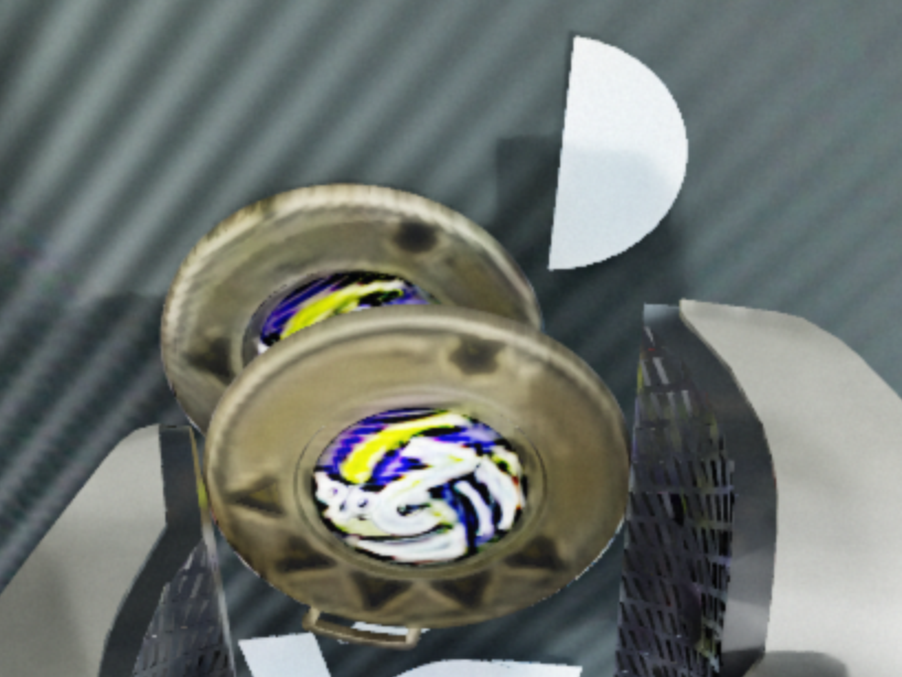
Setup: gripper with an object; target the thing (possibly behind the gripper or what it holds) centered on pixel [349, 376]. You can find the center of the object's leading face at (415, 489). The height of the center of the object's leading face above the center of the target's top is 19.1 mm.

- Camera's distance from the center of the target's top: 15.1 cm
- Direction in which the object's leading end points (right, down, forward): [-0.05, -0.78, 0.63]
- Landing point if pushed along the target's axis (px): (413, 352)
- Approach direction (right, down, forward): [-0.05, -0.78, 0.63]
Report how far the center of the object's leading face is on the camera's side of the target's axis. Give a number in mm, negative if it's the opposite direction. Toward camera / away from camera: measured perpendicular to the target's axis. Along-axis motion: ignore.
3.2
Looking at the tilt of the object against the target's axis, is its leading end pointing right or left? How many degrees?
0°
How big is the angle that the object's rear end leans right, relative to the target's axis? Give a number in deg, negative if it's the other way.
0
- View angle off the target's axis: 40°
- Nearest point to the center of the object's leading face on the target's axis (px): (345, 513)
